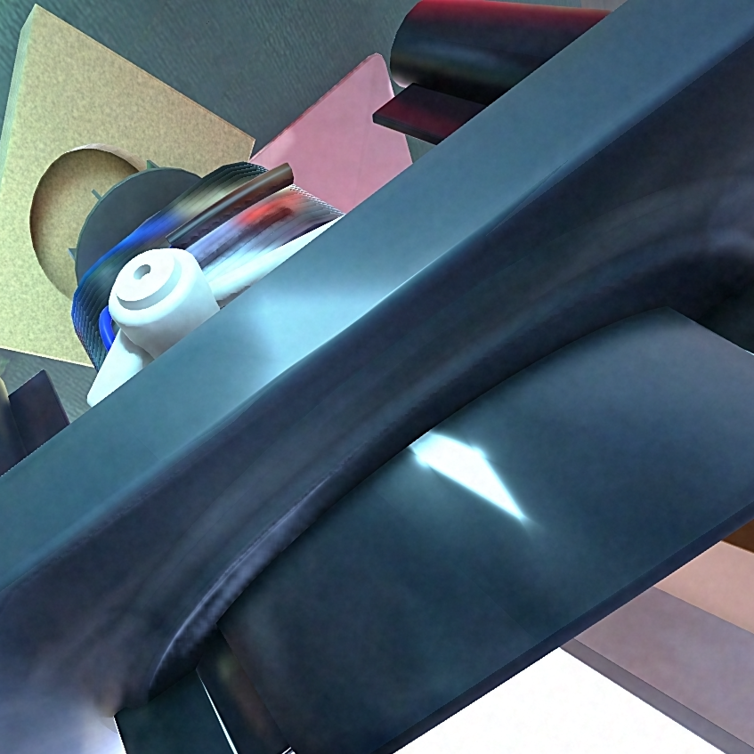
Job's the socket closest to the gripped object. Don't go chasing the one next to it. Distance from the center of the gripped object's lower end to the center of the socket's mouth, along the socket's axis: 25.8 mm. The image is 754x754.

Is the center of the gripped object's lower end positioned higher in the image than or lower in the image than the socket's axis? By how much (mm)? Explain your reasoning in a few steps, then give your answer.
Leading end at (149, 251), socket at (109, 232)
Gap along the axis ≈ 25.8 mm
Pushed straight in, it lands at (125, 249)
Its miss has a component of 16.0 px down in the image
Scale that way ≈ 2.44 px/mm
Offset = 16.0 / 2.44 = 6.6 mm
Answer: lower, 6.6 mm

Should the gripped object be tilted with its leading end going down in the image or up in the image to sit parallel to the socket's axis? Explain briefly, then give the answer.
Leading end at (149, 251)
50 mm back along its center line: (206, 313)
If it were straight, that would be at (215, 255)
The difference has a component of 58.8 px down in the image
At about 3.21 px/mm, that's 58.8 / 3.21 = 18.3 mm
Its back end leans asin(18.3 / 50) = 21° that way, so its leading end points up in the image
Answer: down

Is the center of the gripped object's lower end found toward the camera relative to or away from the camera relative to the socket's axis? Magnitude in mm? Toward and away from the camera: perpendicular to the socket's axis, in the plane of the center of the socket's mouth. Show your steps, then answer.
Leading end at (149, 251), socket at (109, 232)
Gap along the axis ≈ 25.8 mm
Pushed straight in, it lands at (125, 249)
Its miss has a component of 15.9 px away from the camera
Scale that way ≈ 2.14 px/mm
Offset = 15.9 / 2.14 = 7.4 mm
Answer: away, 7.4 mm

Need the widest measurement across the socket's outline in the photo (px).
169 px

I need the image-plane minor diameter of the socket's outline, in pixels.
145 px

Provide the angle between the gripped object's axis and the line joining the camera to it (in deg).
33°
